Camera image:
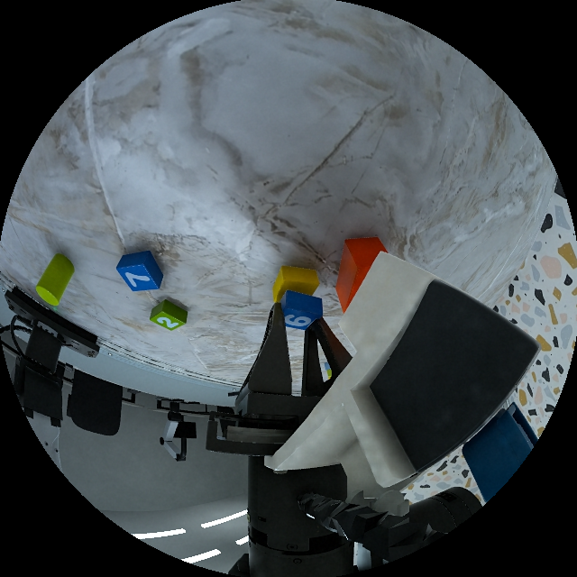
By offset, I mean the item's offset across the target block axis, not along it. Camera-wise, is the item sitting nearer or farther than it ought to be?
farther

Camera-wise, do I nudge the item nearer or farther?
nearer

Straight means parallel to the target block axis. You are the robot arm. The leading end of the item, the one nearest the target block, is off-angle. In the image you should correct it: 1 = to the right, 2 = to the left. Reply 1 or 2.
2

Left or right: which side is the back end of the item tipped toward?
Left
